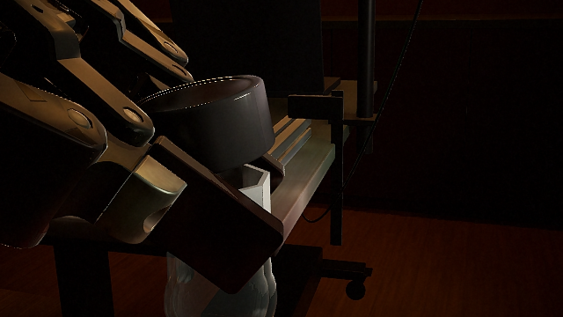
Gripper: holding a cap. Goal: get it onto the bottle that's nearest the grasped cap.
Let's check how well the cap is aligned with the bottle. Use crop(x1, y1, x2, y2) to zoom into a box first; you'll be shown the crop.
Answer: crop(110, 30, 340, 260)
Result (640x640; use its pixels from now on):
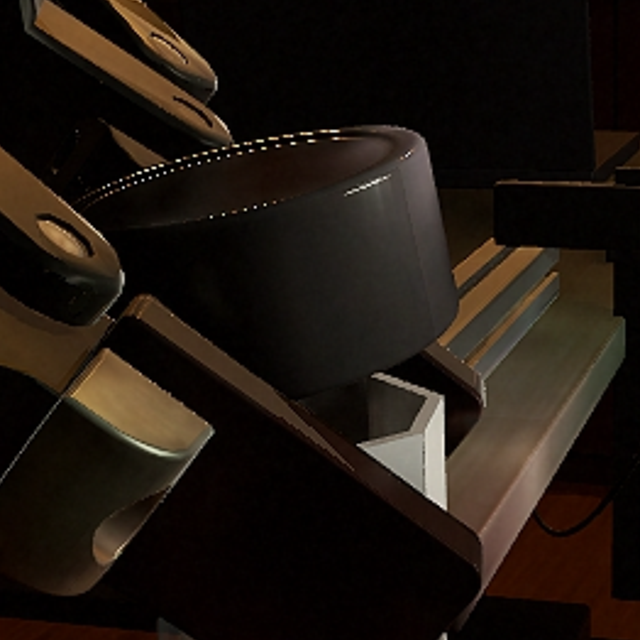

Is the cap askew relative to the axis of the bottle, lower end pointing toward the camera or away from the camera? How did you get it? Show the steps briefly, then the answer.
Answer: Lower end at (279, 348)
10 mm back along its center line: (253, 248)
If it were straight, that would be at (273, 244)
The difference has a component of 0.6 px toward the camera
At about 2.12 px/mm, that's 0.6 / 2.12 = 0.3 mm
Its top leans asin(0.3 / 10) = 2° that way, so its lower end points away from the camera
So: Away

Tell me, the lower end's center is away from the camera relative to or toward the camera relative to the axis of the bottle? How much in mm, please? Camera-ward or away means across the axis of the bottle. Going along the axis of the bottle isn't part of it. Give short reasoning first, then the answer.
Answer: Lower end at (279, 348), bottle at (285, 410)
Gap along the axis ≈ 5.4 mm
Pushed straight on, it lands at (282, 402)
Its miss has a component of 8.2 px away from the camera
Scale that way ≈ 3.08 px/mm
Offset = 8.2 / 3.08 = 2.7 mm
So: 2.7 mm away

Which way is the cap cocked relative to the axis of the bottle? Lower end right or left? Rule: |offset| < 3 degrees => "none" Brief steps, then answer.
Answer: Lower end at (279, 348)
10 mm back along its center line: (253, 248)
If it were straight, that would be at (273, 244)
The difference has a component of 19.9 px left
At about 10.78 px/mm, that's 19.9 / 10.78 = 1.8 mm
Its top leans asin(1.8 / 10) = 10° that way, so its lower end points right
So: Right
